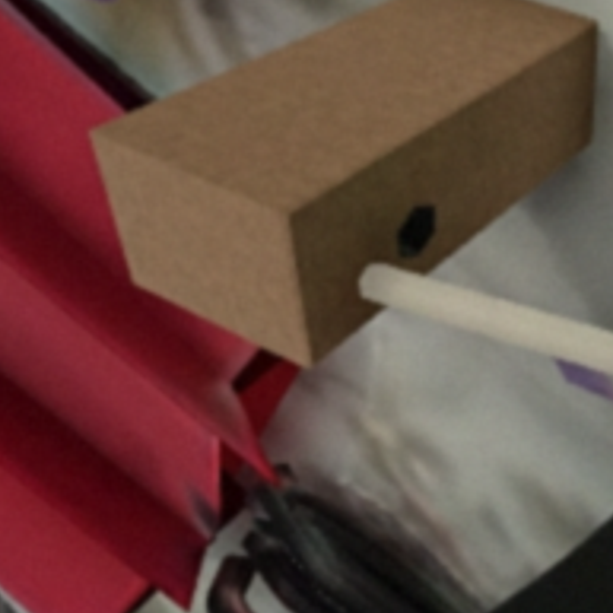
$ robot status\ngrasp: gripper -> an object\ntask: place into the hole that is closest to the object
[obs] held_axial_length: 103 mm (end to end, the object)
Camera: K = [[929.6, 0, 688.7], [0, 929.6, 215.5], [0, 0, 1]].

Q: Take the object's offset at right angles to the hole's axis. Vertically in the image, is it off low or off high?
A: Low

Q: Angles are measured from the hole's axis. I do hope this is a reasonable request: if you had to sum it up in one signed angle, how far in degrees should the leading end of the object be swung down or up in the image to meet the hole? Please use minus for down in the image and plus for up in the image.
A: +6°

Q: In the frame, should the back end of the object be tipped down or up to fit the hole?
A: down

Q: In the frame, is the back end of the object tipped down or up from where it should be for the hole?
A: up

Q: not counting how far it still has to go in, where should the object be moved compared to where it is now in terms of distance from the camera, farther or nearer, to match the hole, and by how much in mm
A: farther, 6 mm

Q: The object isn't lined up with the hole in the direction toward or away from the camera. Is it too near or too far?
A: Too near

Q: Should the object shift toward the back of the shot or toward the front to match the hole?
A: Toward the back
